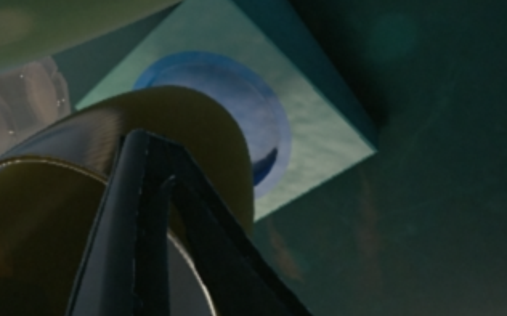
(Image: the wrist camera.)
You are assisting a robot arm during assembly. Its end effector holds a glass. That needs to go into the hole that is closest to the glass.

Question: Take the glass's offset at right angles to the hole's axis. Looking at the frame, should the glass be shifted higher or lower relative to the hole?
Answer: Lower
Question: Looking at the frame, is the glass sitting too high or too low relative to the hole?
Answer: Too high
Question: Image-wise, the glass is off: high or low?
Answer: High
